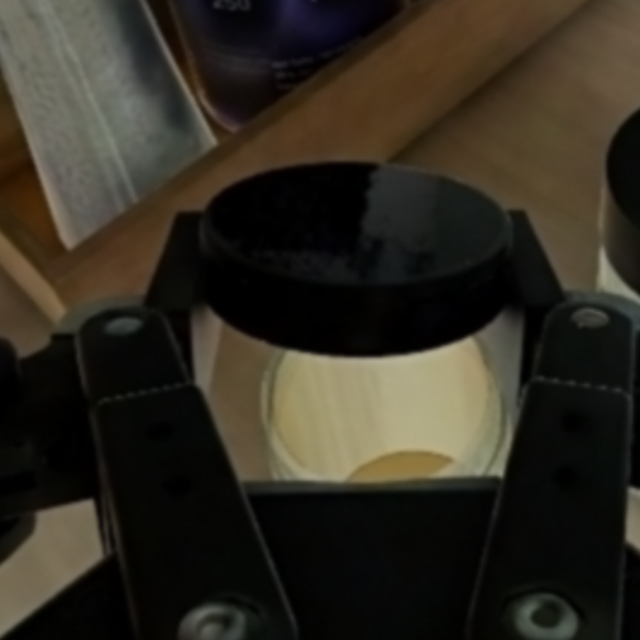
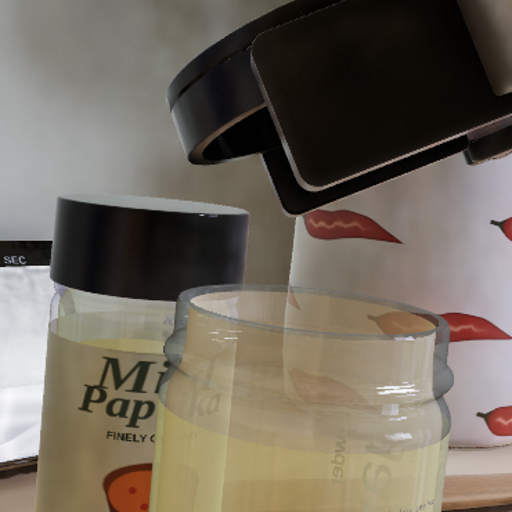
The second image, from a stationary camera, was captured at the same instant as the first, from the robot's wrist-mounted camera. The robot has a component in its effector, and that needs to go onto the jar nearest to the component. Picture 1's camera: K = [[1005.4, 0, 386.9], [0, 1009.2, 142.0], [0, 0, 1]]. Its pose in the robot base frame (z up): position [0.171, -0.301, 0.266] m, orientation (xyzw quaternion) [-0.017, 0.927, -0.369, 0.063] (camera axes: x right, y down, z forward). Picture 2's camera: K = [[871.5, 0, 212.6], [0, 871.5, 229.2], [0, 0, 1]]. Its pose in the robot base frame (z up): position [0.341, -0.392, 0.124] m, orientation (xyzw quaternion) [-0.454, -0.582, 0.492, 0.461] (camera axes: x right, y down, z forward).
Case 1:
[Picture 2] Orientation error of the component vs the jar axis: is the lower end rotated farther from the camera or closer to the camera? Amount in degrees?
closer, 7°
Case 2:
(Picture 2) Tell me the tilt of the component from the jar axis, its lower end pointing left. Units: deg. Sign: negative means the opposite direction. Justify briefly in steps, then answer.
Lower end at (331, 104)
10 mm back along its center line: (308, 49)
If it were straight, that would be at (337, 42)
The difference has a component of 28.8 px left
At about 6.19 px/mm, that's 28.8 / 6.19 = 4.7 mm
Its rear end leans asin(4.7 / 10) = 28° that way, so its lower end points right
Answer: -28
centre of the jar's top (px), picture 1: (378, 383)
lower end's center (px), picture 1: (355, 277)
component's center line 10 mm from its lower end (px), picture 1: (357, 221)
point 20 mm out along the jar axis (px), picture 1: (365, 324)
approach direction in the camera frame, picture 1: [0.10, 0.69, 0.72]
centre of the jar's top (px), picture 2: (311, 306)
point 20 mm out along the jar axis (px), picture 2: (324, 186)
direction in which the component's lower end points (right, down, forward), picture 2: [0.37, 0.93, -0.09]
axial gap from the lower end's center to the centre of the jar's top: 33.3 mm
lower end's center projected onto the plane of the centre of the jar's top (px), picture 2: (310, 306)
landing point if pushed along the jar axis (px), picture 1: (378, 382)
